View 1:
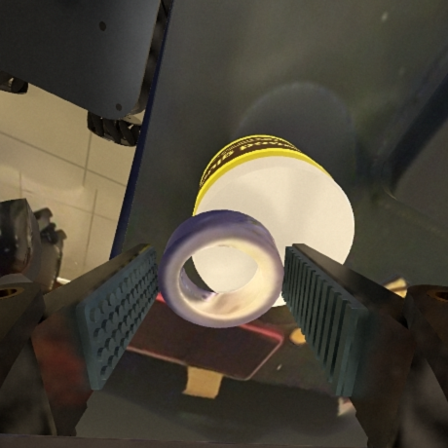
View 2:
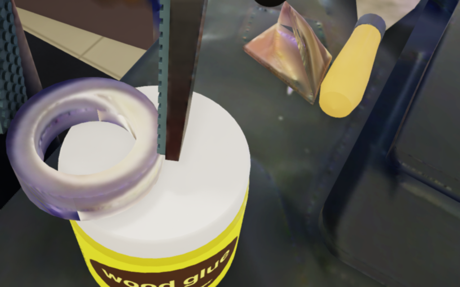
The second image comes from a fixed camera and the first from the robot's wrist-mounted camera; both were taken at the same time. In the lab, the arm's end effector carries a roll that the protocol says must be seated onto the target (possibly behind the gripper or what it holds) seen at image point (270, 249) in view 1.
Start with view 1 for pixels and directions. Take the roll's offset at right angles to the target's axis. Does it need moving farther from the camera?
No.
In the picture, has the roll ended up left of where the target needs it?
Yes
